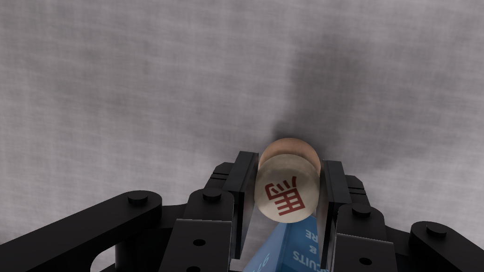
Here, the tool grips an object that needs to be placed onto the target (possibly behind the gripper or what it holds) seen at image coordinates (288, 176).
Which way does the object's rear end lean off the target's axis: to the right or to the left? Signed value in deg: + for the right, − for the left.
0

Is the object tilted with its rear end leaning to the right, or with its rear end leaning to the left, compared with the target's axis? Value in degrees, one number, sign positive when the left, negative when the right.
0

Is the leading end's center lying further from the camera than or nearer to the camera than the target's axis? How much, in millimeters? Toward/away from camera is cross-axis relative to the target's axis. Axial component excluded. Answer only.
Nearer, 0.5 mm

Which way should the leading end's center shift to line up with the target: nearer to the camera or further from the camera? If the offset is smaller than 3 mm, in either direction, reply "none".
none

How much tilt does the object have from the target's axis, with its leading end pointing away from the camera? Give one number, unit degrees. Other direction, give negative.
2

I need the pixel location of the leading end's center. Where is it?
[287, 181]

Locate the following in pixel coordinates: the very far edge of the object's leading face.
[284, 208]

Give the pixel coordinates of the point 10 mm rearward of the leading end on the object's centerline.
[286, 195]

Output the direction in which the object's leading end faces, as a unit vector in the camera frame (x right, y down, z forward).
[0.08, -0.36, 0.93]

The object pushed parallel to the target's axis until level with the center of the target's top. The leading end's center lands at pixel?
[288, 174]

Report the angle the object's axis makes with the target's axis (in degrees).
2 degrees
